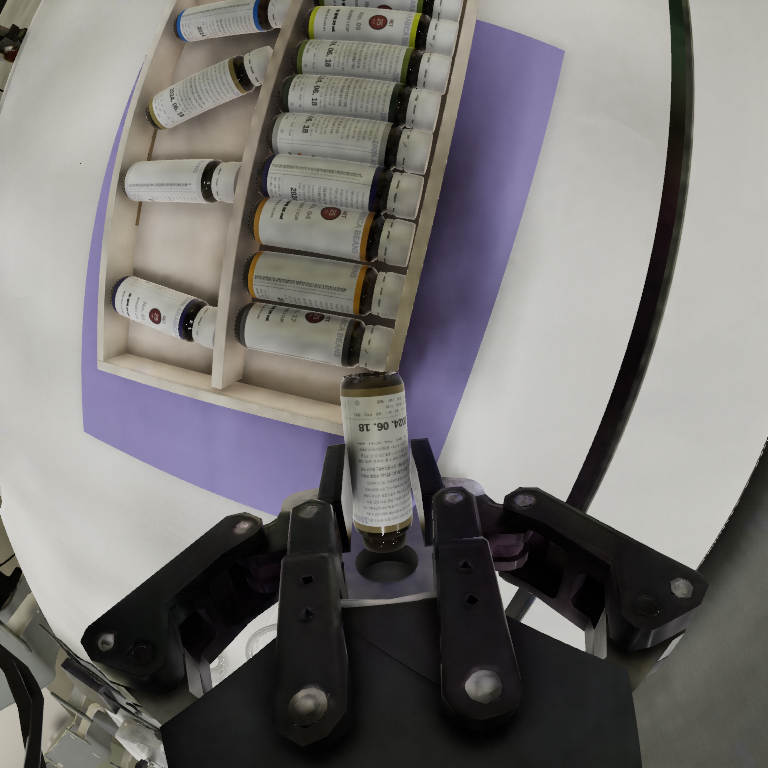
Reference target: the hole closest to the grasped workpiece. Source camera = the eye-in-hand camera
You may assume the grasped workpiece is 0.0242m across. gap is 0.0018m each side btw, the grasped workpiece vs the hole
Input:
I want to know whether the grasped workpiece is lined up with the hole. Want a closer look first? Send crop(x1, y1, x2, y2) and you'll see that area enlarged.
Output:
crop(230, 260, 610, 640)
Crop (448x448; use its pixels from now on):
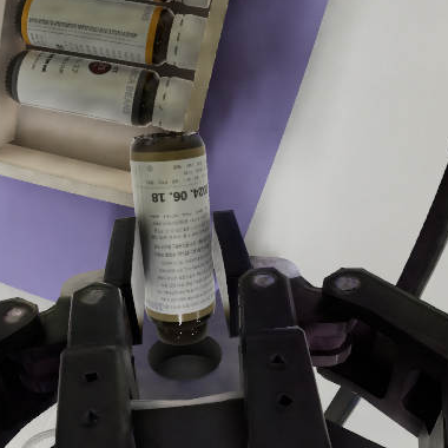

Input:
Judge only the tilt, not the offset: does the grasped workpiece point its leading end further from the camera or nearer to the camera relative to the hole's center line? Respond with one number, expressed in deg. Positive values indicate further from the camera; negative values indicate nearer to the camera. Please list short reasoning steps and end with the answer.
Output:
Leading end at [182, 332]
50 mm back along its center line: [171, 196]
If it were straight, that would be at [171, 204]
The difference has a component of 10.1 px further from the camera
At about 1.22 px/mm, that's 10.1 / 1.22 = 8.3 mm
Its rear end leans asin(8.3 / 50) = 10° that way, so its leading end points nearer to the camera
=> -10

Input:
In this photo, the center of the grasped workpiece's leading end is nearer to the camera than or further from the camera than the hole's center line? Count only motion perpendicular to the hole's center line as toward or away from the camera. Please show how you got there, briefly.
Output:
Leading end at [182, 332], hole at [184, 354]
Gap along the axis ≈ 12.7 mm
Pushed straight in, it lands at [184, 358]
Its miss has a component of 3.2 px nearer to the camera
Scale that way ≈ 1.76 px/mm
Offset = 3.2 / 1.76 = 1.8 mm
=> Nearer
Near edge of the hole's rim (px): [187, 380]
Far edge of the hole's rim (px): [182, 332]
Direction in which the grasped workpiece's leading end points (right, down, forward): [0.08, 0.99, 0.11]
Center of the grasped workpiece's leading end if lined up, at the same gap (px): [182, 329]
